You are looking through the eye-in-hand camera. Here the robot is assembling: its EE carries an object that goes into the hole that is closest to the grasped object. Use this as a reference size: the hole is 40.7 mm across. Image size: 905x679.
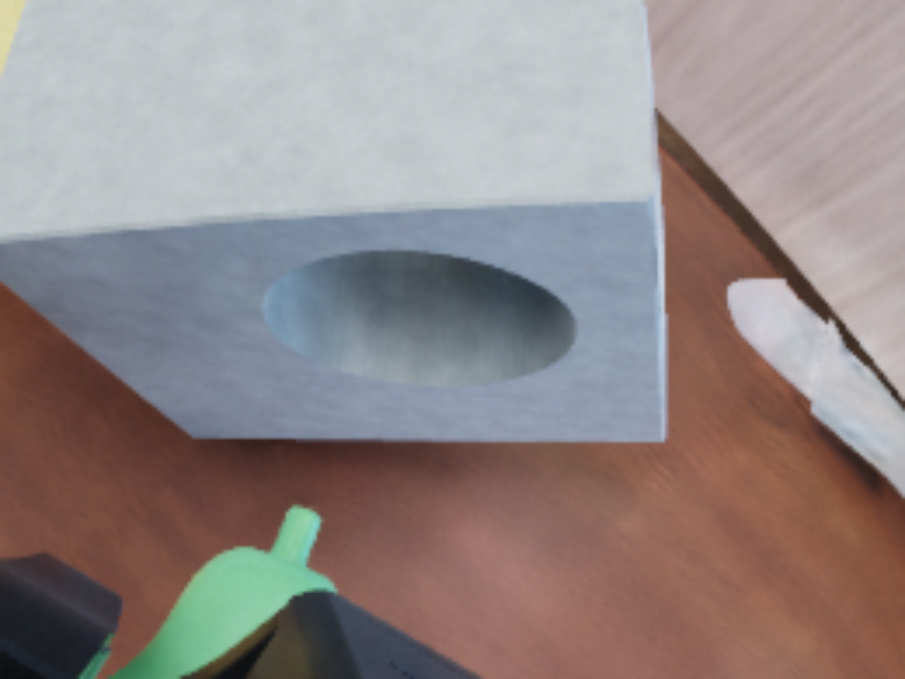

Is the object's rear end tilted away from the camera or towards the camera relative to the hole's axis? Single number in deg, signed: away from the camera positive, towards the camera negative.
6
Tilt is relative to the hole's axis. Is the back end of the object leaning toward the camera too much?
No
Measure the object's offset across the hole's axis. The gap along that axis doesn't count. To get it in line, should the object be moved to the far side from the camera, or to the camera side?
To the camera side, 4.4 mm.
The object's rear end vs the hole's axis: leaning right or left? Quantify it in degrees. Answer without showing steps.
left, 14°
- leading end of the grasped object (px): (307, 510)
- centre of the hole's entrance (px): (418, 327)
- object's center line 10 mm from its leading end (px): (277, 585)
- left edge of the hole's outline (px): (260, 310)
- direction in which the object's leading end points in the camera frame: [0.37, -0.91, 0.20]
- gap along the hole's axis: 24.4 mm
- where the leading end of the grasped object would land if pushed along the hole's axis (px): (329, 331)
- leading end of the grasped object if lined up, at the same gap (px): (400, 512)
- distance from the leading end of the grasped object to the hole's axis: 12.3 mm
